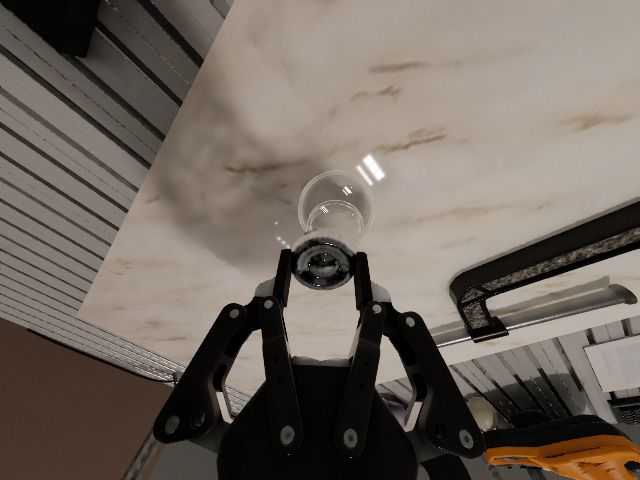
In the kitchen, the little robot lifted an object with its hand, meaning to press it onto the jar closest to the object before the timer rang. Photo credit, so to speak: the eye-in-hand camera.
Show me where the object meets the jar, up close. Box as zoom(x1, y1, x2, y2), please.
zoom(250, 160, 390, 300)
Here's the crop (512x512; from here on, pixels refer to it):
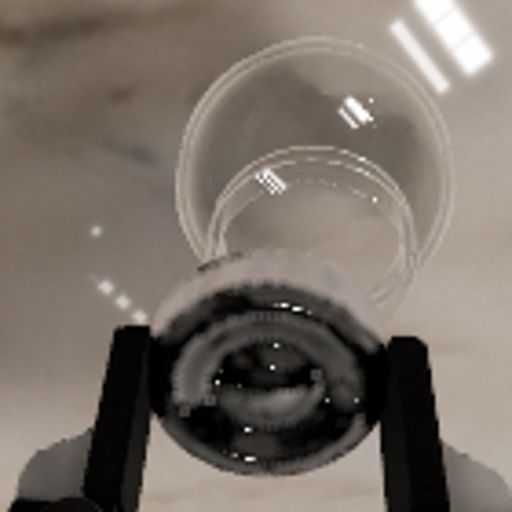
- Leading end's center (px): (267, 352)
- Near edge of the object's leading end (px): (274, 246)
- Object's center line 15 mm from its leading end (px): (267, 394)
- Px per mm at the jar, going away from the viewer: 3.8
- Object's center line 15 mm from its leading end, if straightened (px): (262, 396)
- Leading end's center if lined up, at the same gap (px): (309, 298)
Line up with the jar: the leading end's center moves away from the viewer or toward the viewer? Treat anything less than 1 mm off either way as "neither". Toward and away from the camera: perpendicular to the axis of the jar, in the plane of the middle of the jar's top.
Toward
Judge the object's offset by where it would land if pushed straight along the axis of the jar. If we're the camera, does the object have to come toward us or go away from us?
toward us
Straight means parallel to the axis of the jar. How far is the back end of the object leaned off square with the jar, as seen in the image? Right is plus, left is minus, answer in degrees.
4°
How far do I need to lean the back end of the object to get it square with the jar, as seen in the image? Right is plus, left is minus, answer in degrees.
-4°
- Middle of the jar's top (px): (310, 271)
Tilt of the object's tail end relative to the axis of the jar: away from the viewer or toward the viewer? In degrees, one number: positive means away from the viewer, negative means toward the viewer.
-2
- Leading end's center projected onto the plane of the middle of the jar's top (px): (271, 324)
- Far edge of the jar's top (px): (301, 355)
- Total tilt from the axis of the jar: 5 degrees
